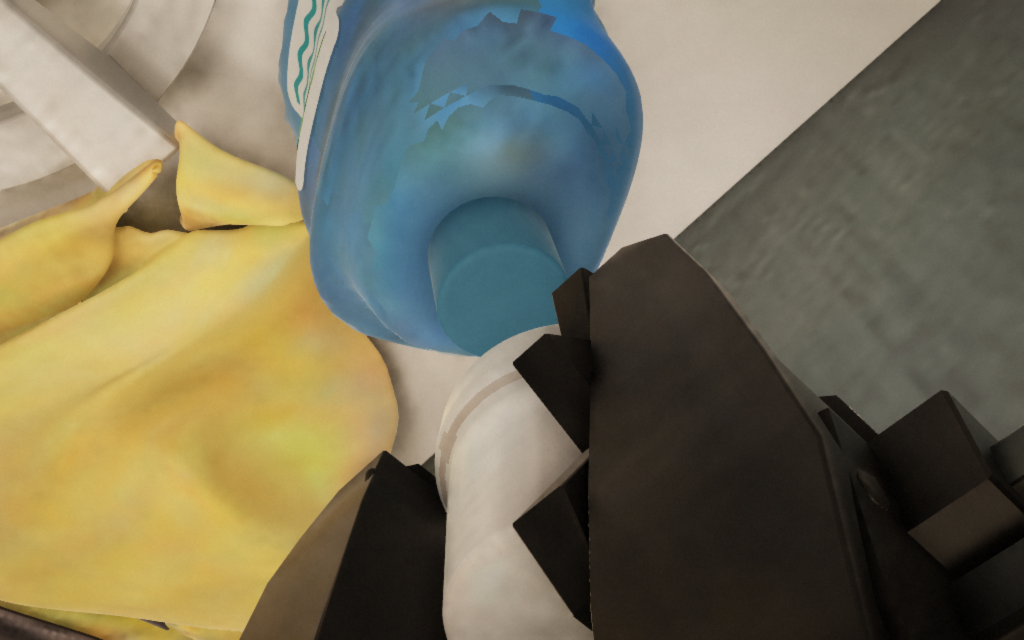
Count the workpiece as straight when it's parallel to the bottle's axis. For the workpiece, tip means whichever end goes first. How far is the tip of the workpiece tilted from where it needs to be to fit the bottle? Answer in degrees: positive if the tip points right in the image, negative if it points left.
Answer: +10°
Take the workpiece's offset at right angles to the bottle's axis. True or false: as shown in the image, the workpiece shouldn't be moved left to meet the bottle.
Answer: False
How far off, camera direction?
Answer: 1.2 mm too close to the camera.
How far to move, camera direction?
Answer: 1.2 mm away from the camera.
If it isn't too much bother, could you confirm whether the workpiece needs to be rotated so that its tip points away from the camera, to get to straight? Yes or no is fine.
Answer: No
